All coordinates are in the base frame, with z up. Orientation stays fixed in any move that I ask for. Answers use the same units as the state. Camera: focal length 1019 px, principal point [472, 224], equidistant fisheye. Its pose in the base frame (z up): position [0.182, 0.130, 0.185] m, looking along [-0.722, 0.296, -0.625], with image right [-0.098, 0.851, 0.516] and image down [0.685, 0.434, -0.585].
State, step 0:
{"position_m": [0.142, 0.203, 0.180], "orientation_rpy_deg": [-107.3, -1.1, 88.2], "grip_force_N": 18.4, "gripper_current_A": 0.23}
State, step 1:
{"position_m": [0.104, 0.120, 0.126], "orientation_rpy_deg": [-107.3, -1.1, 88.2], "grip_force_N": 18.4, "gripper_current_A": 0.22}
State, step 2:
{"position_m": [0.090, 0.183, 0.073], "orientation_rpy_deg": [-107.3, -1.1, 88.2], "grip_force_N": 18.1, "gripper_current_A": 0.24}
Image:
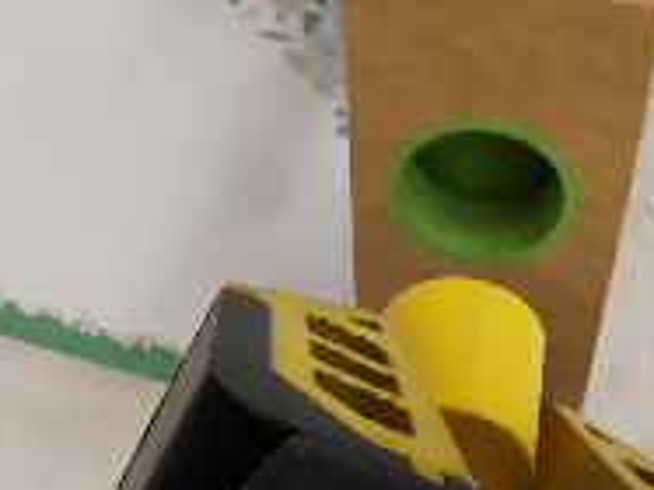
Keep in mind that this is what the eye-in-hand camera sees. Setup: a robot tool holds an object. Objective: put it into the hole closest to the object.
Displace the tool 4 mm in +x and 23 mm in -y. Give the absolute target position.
[0.094, 0.160, 0.073]
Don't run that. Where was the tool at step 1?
[0.104, 0.120, 0.126]
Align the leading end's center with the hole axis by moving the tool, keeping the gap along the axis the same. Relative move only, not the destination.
[0.000, 0.001, -0.003]
